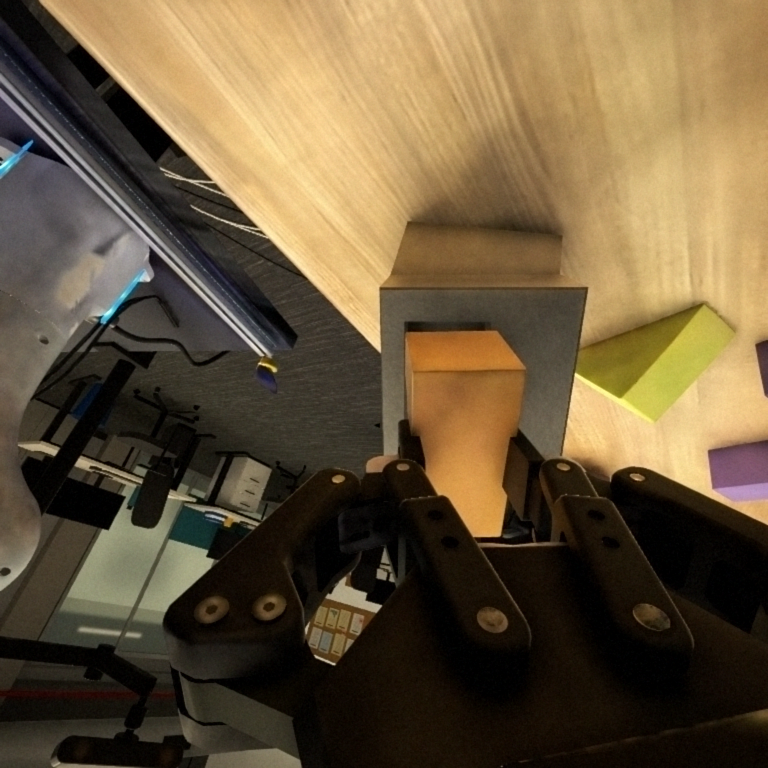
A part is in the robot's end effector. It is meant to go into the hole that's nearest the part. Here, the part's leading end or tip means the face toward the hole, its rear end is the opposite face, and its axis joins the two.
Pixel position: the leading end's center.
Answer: (445, 410)
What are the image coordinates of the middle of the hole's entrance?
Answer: (444, 399)
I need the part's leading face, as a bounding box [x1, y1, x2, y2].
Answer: [403, 329, 496, 477]
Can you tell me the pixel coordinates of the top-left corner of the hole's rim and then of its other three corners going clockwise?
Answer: (403, 321), (491, 321), (480, 469), (403, 465)
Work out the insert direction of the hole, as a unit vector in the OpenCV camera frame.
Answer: [0.12, -0.36, 0.92]
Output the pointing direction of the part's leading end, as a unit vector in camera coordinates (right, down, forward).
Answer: [-0.02, -0.45, 0.89]
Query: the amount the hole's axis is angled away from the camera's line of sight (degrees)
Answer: 23°
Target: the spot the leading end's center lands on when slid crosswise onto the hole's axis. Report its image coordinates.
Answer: (444, 415)
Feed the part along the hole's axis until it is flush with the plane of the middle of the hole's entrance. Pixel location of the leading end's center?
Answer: (445, 395)
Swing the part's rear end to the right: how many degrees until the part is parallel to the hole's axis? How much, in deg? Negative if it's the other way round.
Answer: -7
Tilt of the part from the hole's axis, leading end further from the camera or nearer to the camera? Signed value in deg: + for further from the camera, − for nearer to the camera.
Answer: -6
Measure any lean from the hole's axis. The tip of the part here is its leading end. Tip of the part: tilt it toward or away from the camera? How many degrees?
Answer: Away, 6°
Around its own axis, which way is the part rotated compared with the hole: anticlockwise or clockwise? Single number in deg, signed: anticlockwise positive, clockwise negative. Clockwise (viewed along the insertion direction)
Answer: -1
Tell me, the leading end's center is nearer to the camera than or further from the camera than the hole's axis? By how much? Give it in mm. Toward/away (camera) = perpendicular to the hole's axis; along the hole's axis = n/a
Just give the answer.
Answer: Nearer, 2.4 mm
